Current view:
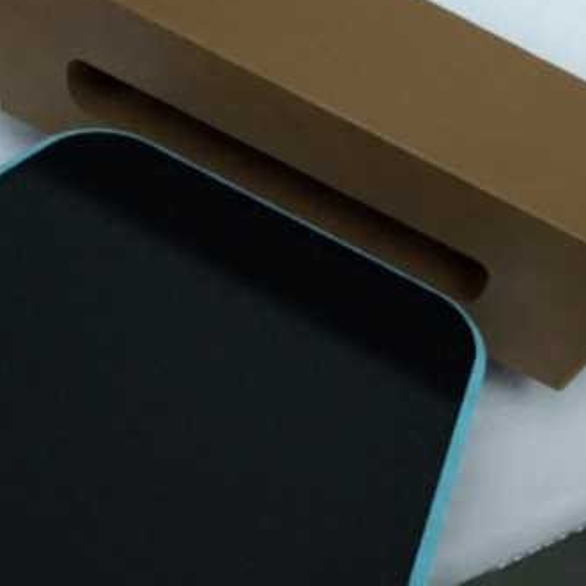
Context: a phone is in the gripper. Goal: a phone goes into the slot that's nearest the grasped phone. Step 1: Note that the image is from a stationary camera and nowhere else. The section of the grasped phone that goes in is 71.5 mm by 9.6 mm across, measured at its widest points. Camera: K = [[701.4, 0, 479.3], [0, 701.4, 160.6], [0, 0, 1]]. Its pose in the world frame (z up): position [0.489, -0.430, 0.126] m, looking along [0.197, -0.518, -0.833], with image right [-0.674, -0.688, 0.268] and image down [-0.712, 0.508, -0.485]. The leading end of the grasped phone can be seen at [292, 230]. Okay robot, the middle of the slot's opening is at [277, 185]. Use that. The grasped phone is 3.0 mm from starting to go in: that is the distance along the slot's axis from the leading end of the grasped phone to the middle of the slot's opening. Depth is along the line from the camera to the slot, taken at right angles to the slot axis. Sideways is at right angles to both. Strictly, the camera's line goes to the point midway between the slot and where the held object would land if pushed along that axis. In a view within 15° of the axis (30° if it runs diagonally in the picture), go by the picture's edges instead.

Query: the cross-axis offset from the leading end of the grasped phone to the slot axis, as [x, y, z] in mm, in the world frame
[5.1, 0.9, 4.6]
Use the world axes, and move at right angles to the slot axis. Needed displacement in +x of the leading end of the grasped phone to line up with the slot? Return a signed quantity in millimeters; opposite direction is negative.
5.1
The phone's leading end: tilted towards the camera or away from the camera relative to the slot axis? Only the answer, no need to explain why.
Away
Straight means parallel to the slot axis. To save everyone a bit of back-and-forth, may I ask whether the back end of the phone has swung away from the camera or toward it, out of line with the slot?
Toward
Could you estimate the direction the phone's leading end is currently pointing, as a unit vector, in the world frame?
[0.37, -0.82, -0.43]
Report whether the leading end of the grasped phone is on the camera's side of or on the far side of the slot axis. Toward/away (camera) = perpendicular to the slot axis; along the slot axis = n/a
Far side
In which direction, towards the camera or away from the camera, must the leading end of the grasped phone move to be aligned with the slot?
Towards
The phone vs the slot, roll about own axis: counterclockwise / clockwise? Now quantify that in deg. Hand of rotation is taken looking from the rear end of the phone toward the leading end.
Clockwise, 2°
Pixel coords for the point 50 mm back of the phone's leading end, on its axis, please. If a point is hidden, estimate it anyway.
[71, 517]
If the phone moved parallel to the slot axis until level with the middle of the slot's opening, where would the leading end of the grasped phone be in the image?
[301, 218]
